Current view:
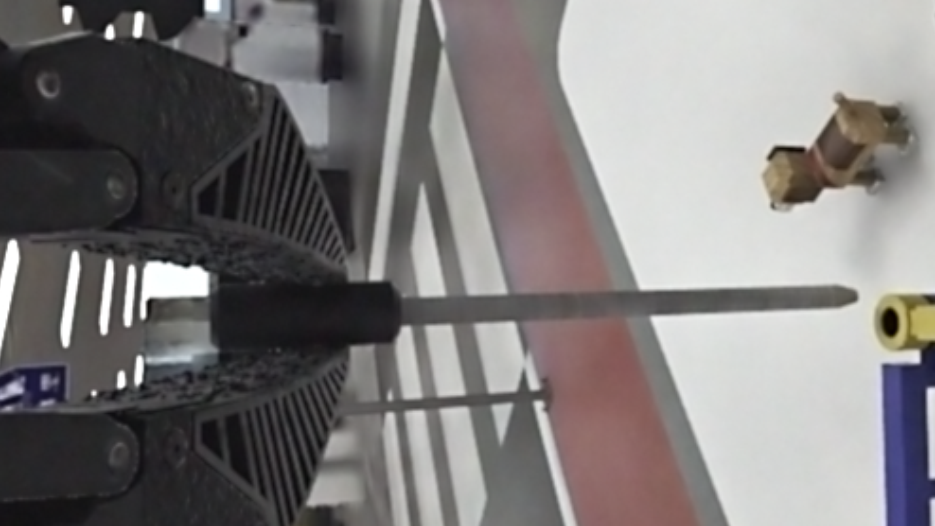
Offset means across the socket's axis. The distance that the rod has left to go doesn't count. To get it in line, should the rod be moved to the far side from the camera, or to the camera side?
To the camera side, 4.8 mm.
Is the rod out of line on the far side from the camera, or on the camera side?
On the far side from the camera, 4.8 mm.
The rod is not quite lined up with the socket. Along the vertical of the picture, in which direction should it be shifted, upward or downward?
Downward
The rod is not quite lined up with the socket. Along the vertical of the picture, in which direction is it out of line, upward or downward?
Upward
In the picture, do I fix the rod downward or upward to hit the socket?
Fix it downward in the picture.
